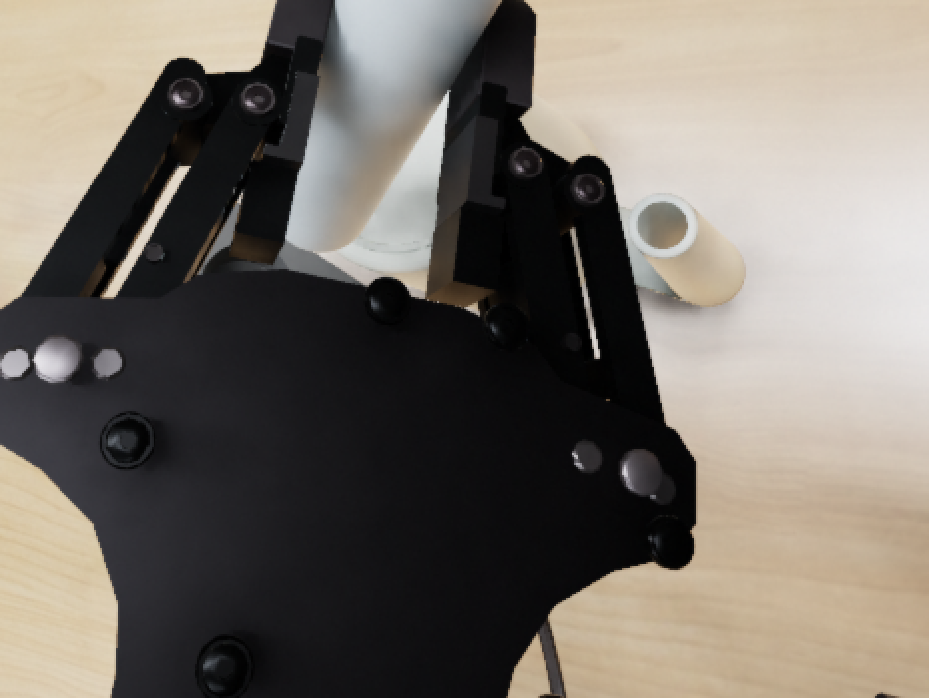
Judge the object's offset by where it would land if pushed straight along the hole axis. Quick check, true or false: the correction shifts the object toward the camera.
False
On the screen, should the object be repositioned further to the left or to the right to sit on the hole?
It should be repositioned further to the left.
